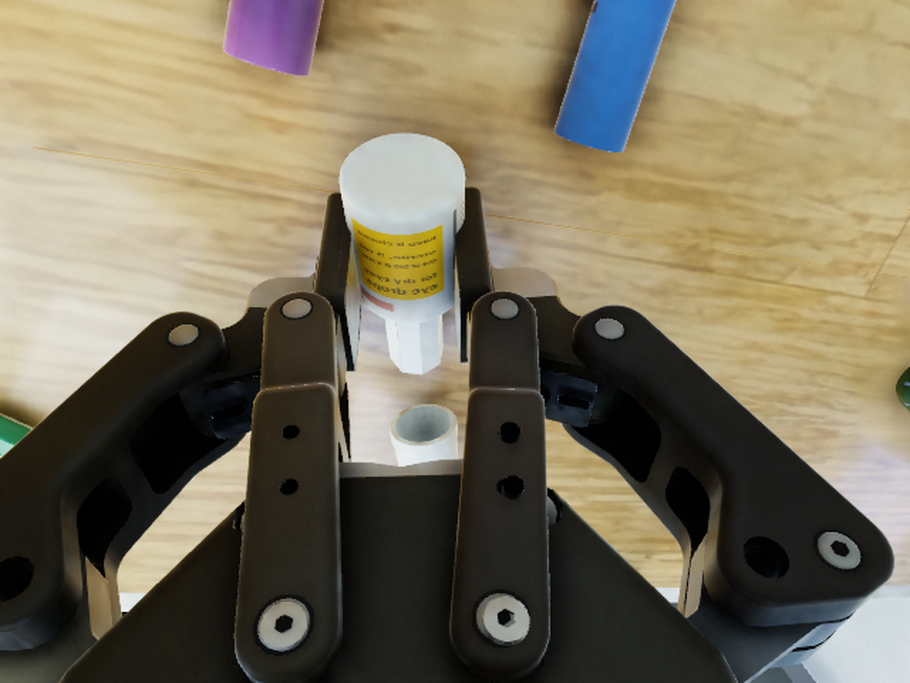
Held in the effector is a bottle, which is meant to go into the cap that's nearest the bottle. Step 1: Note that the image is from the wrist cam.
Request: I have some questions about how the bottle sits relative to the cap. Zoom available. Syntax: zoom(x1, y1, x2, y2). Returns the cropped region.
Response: zoom(190, 100, 610, 520)
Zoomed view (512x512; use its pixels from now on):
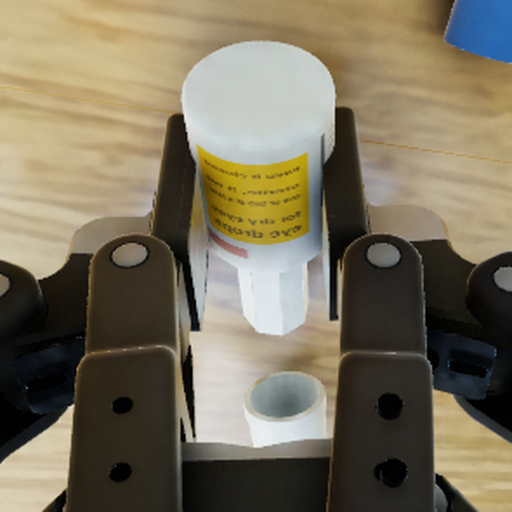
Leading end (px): (276, 308)
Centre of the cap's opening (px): (284, 395)
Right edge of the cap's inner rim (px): (318, 390)
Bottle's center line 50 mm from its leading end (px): (263, 151)
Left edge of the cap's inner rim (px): (249, 400)
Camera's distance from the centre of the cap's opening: 19.4 cm
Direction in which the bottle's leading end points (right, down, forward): [0.00, 0.58, 0.82]
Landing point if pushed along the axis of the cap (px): (285, 379)
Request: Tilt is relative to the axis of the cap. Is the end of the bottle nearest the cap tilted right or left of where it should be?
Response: left
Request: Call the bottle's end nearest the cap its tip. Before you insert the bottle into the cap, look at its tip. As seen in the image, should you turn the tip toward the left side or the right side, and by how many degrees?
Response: The right side, 1.7 degrees
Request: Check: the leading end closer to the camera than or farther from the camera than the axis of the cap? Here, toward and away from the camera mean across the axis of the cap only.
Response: Farther
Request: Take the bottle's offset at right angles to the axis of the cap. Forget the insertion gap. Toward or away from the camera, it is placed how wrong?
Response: Too far away from the camera
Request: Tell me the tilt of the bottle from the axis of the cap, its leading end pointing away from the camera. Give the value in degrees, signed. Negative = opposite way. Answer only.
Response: 24.1
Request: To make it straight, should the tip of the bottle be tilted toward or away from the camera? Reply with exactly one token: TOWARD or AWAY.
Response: TOWARD
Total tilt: 24.2°
